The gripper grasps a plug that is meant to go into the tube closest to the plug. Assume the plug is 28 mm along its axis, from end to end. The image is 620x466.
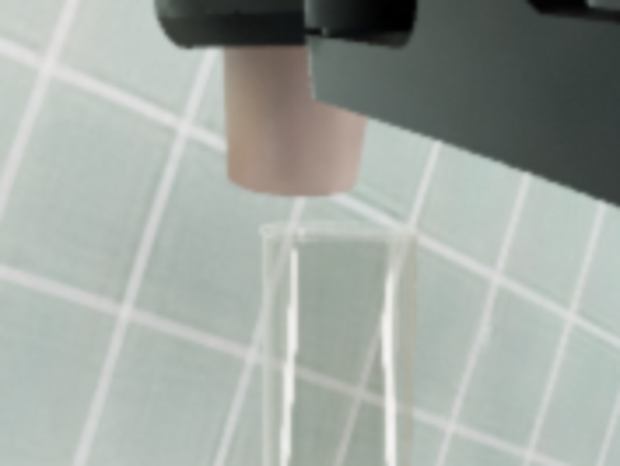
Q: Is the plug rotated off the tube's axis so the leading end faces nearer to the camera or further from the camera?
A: Further
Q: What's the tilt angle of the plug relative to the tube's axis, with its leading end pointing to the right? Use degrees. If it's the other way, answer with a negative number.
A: -3
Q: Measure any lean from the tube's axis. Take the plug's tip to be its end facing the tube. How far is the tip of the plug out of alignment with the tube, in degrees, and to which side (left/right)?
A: 3 degrees, left
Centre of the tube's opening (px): x=340, y=226
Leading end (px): x=291, y=181
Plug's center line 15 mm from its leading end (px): x=299, y=59
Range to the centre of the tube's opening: 14.1 cm
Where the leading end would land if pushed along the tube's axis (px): x=291, y=227
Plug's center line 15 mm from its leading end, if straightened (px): x=293, y=58
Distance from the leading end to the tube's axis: 6.6 mm
